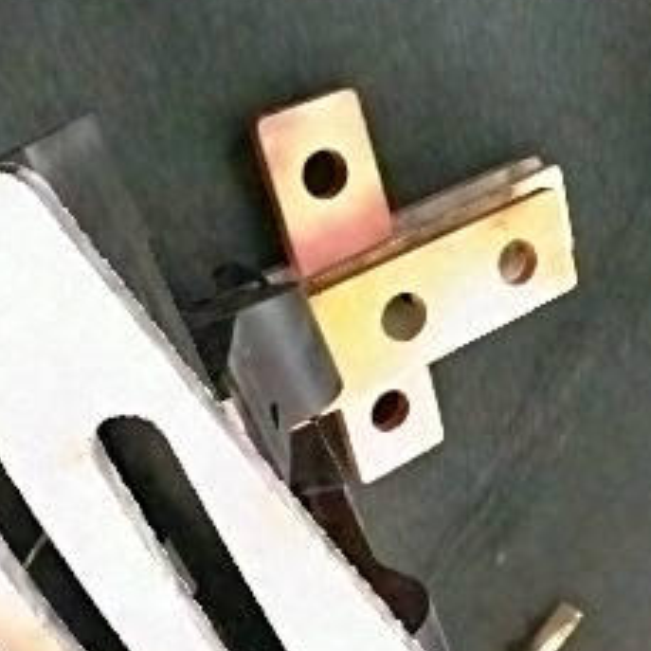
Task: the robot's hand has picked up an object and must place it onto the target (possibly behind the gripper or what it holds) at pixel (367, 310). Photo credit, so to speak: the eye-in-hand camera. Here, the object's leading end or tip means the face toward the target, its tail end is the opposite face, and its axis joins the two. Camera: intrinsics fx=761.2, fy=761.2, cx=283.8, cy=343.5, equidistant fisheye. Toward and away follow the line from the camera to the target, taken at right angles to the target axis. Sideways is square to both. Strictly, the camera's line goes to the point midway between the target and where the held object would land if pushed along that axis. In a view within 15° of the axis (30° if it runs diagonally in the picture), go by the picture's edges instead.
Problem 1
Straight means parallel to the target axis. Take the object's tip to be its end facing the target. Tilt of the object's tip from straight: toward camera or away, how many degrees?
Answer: Away, 6°
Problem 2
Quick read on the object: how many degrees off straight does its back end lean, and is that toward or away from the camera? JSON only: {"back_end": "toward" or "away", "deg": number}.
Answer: {"back_end": "toward", "deg": 6}
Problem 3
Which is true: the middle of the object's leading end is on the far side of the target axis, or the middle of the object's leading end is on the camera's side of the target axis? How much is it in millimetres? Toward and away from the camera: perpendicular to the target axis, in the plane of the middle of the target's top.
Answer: 2.7 mm to the far side
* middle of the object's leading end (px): (394, 311)
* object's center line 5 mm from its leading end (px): (403, 316)
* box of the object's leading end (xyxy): [174, 183, 567, 455]
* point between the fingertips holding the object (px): (260, 367)
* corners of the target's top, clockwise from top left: (81, 392), (560, 161), (575, 250), (130, 489)
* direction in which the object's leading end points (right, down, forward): [-0.32, -0.27, 0.91]
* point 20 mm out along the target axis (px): (410, 331)
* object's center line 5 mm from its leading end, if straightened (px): (404, 317)
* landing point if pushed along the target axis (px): (379, 304)
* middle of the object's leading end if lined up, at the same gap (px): (382, 317)
